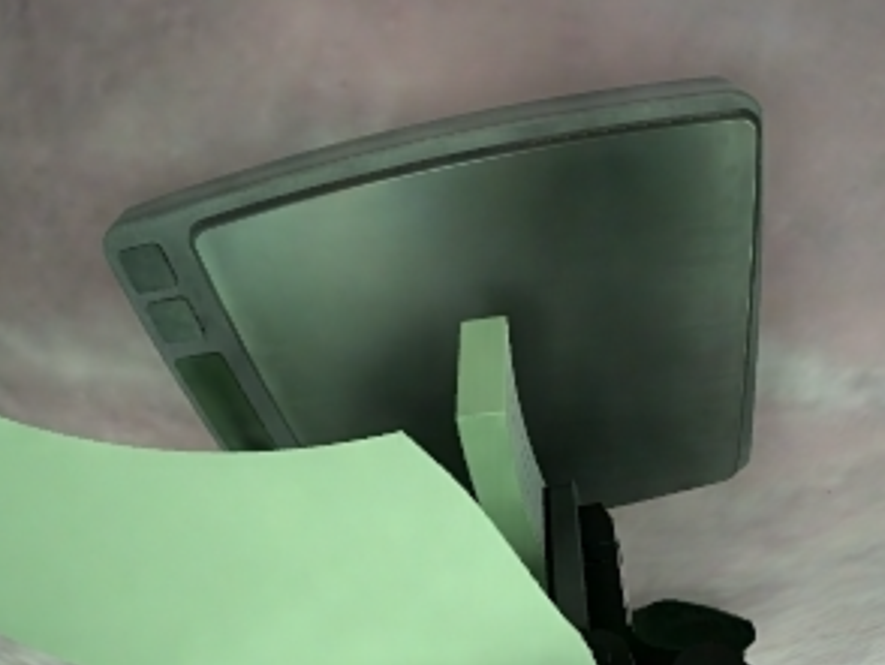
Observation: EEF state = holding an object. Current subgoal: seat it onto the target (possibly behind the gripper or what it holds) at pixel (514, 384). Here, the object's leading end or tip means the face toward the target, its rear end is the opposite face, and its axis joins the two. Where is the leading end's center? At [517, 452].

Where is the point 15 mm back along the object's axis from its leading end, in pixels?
[520, 518]

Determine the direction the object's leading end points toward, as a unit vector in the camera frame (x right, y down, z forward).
[-0.11, -0.75, 0.66]

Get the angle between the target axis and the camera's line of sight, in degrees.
42 deg

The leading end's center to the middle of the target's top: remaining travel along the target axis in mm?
10 mm

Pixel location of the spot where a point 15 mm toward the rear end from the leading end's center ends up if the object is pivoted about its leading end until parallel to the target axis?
[526, 511]

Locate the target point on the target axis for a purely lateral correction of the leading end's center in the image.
[519, 419]

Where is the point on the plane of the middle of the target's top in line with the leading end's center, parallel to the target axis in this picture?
[512, 417]

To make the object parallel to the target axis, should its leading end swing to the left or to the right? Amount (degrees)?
left, 5 deg

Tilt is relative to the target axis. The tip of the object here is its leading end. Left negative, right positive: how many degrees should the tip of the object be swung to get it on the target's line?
-5°

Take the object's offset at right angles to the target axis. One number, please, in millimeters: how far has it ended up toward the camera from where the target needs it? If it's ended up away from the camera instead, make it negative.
-9 mm

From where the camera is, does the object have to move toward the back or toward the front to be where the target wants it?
front

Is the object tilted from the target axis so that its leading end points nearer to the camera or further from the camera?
nearer

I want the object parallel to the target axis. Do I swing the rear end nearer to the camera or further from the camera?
nearer
